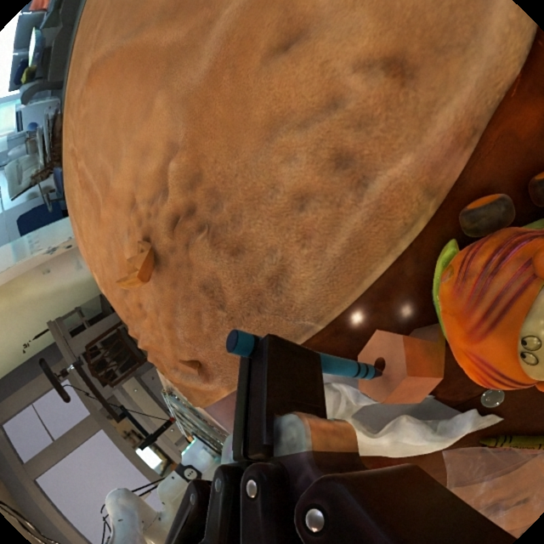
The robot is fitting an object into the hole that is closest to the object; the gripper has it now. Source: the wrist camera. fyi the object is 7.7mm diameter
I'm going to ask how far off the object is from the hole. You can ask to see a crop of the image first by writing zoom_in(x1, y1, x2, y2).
zoom_in(320, 350, 420, 450)
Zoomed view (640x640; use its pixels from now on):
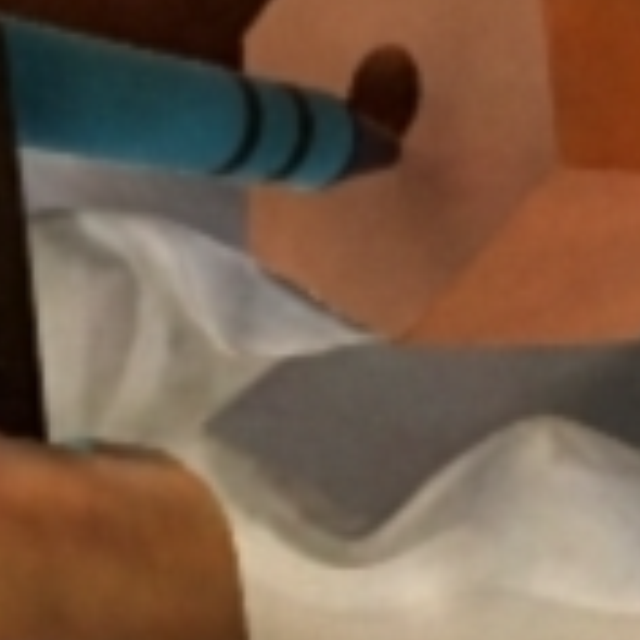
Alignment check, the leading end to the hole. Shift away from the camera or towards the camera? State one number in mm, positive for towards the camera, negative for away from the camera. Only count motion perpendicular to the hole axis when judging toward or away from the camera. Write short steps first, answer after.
Leading end at (391, 152), hole at (383, 96)
Gap along the axis ≈ 2.2 mm
Pushed straight in, it lands at (409, 154)
Its miss has a component of 35.1 px towards the camera
Scale that way ≈ 8.18 px/mm
Offset = 35.1 / 8.18 = 4.3 mm
Answer: -4.3
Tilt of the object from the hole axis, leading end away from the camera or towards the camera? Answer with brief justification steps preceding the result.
If it were straight, the object would be seen about 46° from end-on
It's seen about 30° from end-on
Its rear end leans 46 - 30 = 16° towards the camera, so its leading end points away from the camera
Answer: away
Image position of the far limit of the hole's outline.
(348, 92)
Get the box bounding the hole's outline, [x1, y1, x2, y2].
[347, 43, 420, 148]
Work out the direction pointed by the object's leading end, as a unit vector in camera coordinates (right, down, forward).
[0.80, 0.37, 0.47]
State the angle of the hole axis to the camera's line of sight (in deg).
46
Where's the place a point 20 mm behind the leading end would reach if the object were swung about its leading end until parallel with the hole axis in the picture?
(202, 130)
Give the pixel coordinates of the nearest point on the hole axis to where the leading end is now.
(365, 93)
